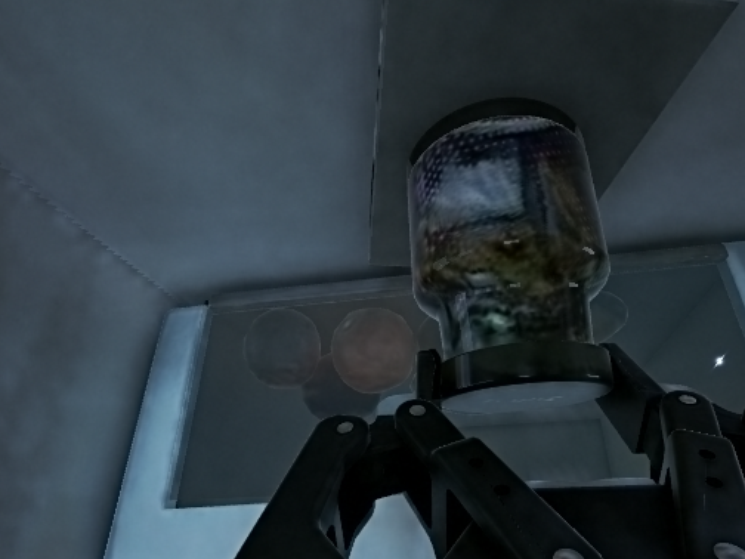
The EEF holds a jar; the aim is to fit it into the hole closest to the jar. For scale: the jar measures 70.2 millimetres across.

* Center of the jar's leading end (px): (494, 176)
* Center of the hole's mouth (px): (493, 174)
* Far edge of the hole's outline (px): (500, 228)
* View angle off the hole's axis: 47°
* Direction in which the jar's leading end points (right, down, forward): [-0.05, -0.95, 0.32]
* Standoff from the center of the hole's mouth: 5.8 mm
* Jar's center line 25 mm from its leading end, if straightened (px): (500, 226)
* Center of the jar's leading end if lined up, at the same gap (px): (494, 185)
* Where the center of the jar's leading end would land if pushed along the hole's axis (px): (492, 165)

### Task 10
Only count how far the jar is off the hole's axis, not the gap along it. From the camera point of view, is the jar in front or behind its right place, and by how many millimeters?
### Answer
In front, 5.2 mm

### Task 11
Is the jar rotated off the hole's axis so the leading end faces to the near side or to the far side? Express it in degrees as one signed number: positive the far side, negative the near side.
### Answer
-7

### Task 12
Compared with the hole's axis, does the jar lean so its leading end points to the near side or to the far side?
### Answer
Near side

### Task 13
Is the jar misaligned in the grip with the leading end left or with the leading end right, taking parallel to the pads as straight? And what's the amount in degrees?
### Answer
0°
